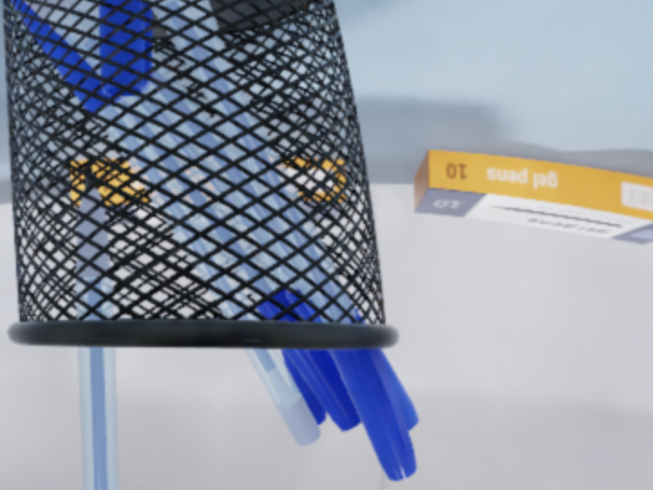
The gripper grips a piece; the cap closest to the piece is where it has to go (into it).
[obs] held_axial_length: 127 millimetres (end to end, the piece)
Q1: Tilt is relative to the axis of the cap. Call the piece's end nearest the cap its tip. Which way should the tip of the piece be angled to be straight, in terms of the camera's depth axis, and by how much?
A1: Toward the camera, 3°

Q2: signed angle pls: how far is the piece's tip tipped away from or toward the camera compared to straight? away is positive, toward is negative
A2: +3°

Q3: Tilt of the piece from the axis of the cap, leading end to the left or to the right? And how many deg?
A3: left, 1°
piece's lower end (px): (89, 163)
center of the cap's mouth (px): (123, 91)
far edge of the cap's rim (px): (123, 96)
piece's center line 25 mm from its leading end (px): (93, 279)
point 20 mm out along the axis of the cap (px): (126, 180)
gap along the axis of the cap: 1.63 cm
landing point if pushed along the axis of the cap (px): (87, 90)
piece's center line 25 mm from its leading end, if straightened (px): (92, 280)
